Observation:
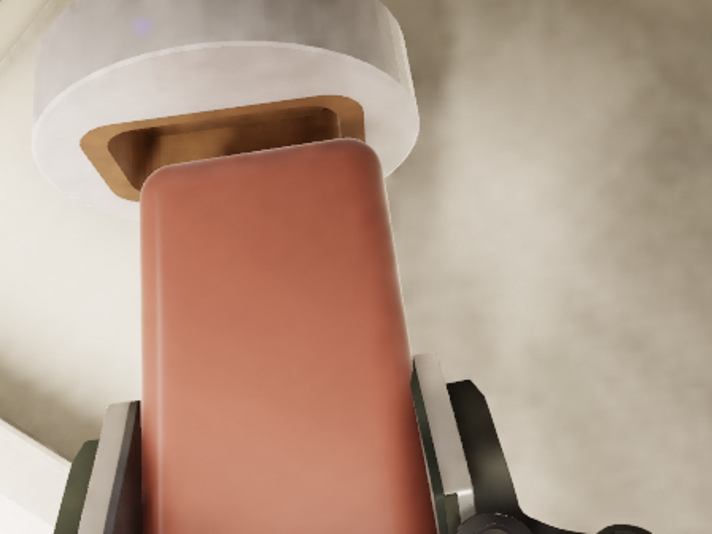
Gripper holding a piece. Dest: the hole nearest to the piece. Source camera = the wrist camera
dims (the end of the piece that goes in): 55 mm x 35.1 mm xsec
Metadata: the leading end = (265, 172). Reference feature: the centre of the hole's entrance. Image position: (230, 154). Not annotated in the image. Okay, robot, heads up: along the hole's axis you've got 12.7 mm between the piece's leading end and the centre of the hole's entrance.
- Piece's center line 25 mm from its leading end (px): (274, 273)
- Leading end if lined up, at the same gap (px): (233, 198)
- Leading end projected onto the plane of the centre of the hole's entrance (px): (261, 125)
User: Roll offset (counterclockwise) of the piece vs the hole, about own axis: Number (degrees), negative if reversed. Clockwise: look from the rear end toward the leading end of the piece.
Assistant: 3
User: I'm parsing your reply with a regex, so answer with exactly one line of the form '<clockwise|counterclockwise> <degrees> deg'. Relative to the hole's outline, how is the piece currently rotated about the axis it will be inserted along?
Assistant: counterclockwise 3 deg
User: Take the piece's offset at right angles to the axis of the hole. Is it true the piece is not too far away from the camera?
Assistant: Yes
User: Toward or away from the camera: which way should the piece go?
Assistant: Away from the camera
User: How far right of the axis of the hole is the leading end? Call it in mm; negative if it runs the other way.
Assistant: 8.3
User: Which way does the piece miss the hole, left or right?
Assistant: right
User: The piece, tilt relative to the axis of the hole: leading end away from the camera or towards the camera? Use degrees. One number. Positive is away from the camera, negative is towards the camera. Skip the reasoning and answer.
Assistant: -1
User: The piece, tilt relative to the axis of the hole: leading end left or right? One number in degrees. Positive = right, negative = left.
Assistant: 0
